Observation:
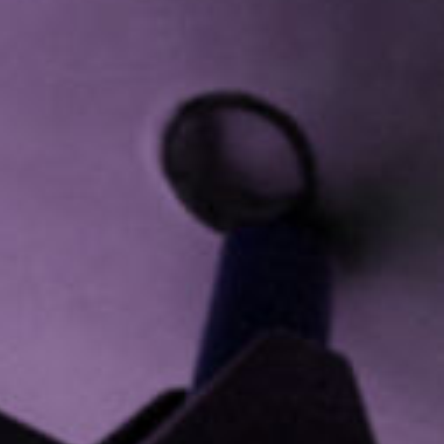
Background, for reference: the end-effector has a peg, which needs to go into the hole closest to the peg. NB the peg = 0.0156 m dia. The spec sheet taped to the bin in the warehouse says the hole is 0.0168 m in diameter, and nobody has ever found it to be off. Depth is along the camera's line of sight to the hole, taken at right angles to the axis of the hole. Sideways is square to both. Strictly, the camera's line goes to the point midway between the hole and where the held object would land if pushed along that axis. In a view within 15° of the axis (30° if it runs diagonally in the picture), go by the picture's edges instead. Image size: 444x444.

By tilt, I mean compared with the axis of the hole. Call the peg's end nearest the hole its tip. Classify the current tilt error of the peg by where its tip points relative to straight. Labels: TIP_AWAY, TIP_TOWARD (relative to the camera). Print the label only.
TIP_TOWARD
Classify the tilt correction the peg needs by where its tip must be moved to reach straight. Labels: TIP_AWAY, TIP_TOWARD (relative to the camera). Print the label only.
TIP_AWAY
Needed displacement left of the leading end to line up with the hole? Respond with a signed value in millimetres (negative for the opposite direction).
11.1
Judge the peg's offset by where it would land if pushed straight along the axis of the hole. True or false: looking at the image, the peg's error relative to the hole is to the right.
True
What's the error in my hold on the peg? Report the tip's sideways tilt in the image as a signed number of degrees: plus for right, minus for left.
-16°
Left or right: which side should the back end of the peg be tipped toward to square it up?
Left
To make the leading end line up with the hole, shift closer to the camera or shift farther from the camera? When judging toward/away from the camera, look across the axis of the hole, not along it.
Closer
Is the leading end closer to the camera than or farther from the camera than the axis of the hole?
Farther
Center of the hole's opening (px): [238, 168]
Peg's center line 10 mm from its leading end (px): [270, 315]
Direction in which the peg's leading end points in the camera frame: [0.13, -0.50, 0.86]
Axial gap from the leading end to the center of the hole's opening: 2.7 mm
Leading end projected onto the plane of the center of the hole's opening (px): [284, 248]
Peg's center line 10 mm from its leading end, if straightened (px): [253, 301]
